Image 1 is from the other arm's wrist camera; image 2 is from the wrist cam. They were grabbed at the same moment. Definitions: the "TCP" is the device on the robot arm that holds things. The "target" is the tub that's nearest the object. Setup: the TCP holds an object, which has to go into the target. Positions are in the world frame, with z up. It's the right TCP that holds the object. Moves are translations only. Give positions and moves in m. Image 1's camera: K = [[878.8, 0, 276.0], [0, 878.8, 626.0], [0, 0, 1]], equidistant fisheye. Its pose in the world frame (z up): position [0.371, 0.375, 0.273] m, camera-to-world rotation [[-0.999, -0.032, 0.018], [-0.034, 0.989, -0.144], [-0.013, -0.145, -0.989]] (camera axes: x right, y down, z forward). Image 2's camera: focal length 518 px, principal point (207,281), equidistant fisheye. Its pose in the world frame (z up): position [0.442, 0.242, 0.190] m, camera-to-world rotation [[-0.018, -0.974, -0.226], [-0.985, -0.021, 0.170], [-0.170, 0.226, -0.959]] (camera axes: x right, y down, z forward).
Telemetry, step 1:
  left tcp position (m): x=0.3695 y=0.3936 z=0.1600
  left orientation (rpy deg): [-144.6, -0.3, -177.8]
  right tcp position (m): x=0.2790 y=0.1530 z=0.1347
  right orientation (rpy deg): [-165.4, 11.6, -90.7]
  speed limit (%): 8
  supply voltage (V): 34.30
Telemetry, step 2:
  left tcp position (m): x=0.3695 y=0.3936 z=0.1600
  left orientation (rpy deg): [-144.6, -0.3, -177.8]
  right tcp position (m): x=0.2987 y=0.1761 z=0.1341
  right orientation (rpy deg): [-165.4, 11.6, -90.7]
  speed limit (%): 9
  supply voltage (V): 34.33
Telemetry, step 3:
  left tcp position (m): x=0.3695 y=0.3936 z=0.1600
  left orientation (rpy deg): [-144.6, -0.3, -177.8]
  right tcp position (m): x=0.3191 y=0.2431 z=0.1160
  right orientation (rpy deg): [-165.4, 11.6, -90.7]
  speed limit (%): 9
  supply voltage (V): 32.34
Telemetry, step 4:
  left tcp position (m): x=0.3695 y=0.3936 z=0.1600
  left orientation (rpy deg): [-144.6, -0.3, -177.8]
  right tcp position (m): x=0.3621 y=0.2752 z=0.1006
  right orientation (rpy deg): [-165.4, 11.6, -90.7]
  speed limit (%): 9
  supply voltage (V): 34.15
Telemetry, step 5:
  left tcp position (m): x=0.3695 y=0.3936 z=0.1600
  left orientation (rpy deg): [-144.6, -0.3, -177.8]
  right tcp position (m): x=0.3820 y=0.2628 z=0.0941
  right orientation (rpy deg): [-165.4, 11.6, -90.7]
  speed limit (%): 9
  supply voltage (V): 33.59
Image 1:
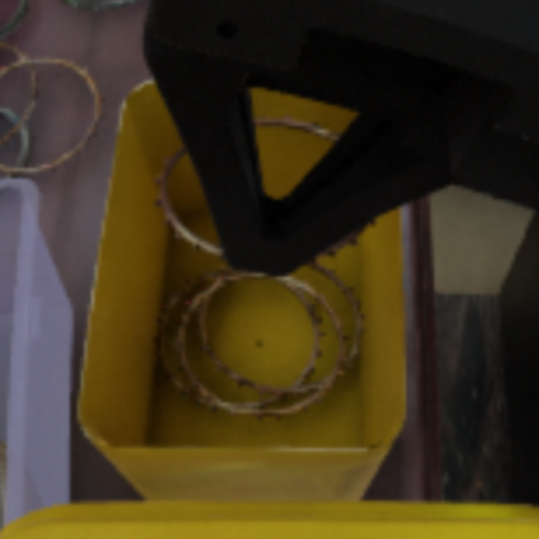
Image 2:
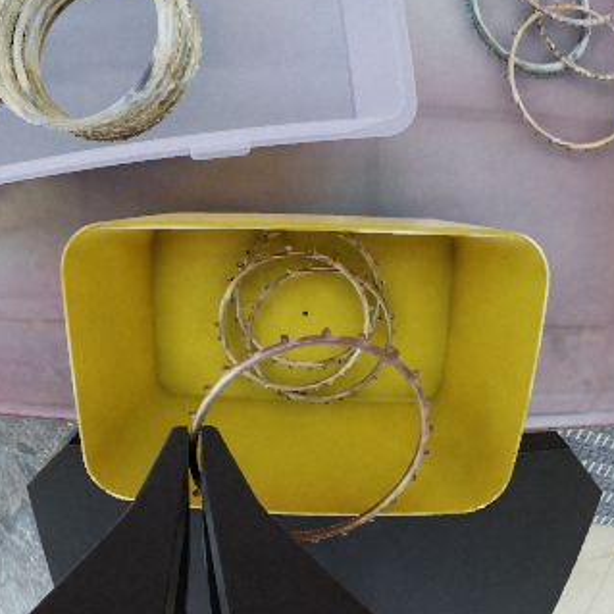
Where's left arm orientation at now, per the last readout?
[-144.6, -0.3, -177.8]
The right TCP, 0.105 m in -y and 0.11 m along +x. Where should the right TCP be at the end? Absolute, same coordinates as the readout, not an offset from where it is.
x=0.4920 y=0.1578 z=0.0941
